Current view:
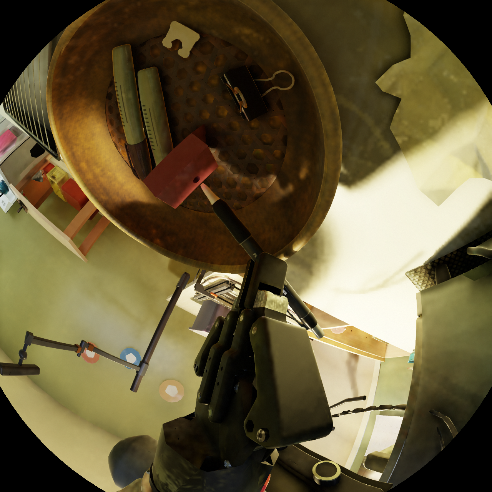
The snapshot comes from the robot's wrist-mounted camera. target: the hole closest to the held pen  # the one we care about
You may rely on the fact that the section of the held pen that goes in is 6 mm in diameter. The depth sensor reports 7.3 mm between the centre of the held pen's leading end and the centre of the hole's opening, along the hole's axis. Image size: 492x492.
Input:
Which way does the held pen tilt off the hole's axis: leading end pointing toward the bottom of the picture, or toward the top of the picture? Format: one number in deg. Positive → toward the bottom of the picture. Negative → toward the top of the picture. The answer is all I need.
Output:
-7
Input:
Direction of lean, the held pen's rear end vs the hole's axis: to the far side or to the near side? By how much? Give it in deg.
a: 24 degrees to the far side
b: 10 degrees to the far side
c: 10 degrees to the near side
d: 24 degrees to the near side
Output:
b
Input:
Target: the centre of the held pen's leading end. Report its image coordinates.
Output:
[201, 184]
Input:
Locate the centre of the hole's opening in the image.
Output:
[196, 179]
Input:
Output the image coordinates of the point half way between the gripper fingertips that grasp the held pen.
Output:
[269, 260]
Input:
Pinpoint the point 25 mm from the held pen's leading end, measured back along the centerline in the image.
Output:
[223, 211]
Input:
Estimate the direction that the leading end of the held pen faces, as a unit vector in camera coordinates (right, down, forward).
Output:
[-0.62, -0.78, -0.04]
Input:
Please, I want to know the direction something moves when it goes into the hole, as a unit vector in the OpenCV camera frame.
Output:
[-0.70, -0.70, 0.15]
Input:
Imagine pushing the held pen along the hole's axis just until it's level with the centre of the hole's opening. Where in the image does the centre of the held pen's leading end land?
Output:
[195, 178]
